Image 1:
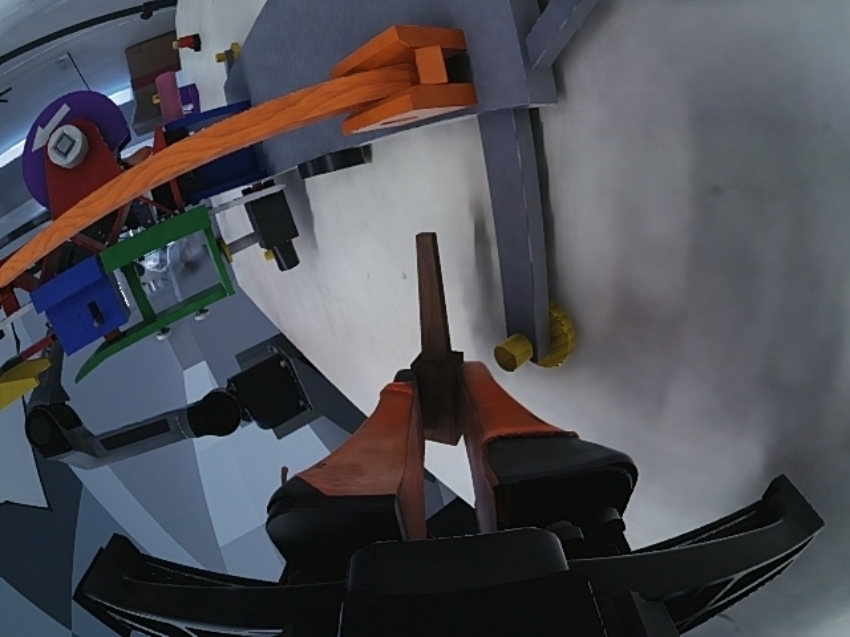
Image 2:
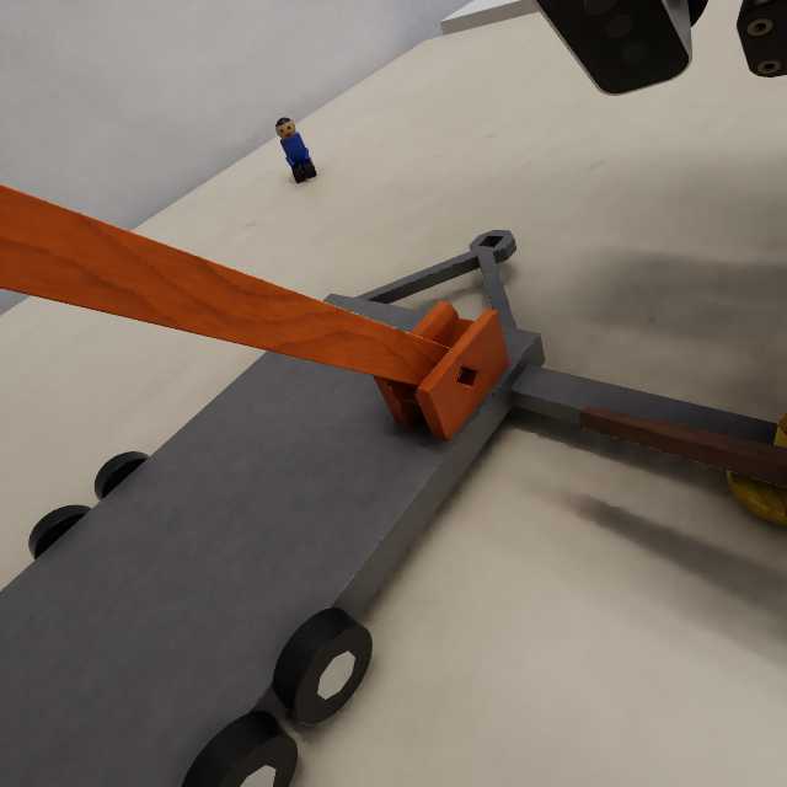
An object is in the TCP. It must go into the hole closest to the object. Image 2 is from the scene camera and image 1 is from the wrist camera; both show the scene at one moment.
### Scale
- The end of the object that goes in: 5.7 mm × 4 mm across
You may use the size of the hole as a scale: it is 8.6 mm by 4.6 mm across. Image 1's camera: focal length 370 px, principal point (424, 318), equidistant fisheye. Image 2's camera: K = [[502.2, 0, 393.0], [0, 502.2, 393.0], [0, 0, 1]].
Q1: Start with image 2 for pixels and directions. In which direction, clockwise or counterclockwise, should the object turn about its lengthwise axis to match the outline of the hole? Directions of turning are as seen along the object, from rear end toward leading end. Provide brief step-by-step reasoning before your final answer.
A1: Across its leading end, its midline runs from (583, 424) to (584, 407)
Matched to the hole, that would run from (581, 424) to (586, 407)
So it's rolled about 23° counterclockwise
So: clockwise

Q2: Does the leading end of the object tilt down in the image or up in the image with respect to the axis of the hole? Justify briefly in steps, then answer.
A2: Leading end at (583, 416)
30 mm back along its center line: (734, 454)
If it were straight, that would be at (735, 460)
The difference has a component of 5.5 px up in the image
At about 5.28 px/mm, that's 5.5 / 5.28 = 1.0 mm
Its rear end leans asin(1.0 / 30) = 2° that way, so its leading end points down in the image
So: down

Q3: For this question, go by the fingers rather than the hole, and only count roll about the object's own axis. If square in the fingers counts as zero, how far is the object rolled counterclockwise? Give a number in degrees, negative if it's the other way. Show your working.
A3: Across its leading end, its midline runs from (583, 424) to (584, 407)
Square in the fingers, that would run from (581, 424) to (586, 407)
So it's rolled about 24° counterclockwise
So: 24

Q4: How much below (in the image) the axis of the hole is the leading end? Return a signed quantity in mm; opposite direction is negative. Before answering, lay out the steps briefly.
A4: Leading end at (583, 416), hole at (468, 376)
Gap along the axis ≈ 32.0 mm
Pushed straight in, it lands at (468, 382)
Its miss has a component of 6.1 px down in the image
Scale that way ≈ 3.72 px/mm
Offset = 6.1 / 3.72 = 1.6 mm
So: 1.6

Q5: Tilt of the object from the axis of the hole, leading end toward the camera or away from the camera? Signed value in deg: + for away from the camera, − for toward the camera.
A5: 7

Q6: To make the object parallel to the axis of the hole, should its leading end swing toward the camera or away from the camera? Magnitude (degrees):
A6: toward, 7°
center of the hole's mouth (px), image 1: (398, 120)
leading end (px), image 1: (425, 233)
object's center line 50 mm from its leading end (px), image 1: (439, 383)
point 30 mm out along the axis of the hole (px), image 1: (422, 228)
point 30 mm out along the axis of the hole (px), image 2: (576, 406)
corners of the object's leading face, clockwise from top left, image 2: (578, 410), (589, 405), (588, 421), (577, 427)
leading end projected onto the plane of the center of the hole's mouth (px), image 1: (400, 120)

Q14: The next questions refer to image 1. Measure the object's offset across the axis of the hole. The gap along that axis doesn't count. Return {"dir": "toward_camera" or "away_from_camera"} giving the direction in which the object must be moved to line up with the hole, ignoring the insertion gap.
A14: {"dir": "toward_camera"}
